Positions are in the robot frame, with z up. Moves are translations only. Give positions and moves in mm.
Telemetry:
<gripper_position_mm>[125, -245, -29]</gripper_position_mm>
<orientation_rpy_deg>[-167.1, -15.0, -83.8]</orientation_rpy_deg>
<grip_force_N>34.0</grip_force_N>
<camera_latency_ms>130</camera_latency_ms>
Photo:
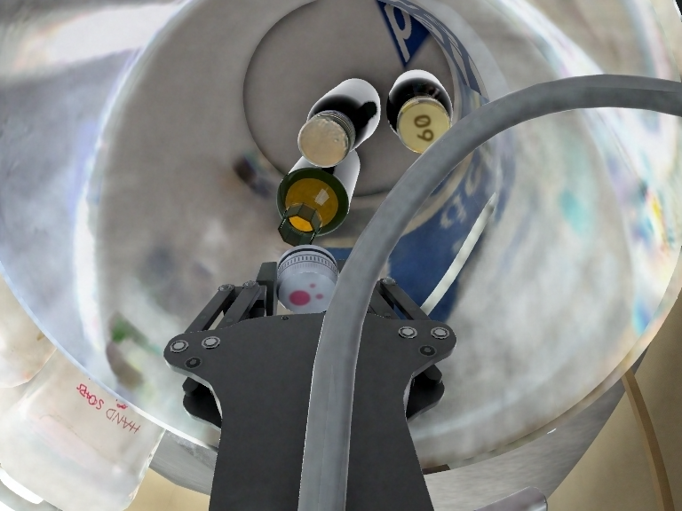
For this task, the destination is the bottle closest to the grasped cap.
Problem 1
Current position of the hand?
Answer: [125, -245, -29]
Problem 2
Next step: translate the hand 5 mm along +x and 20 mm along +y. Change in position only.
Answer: [5, 20, 0]
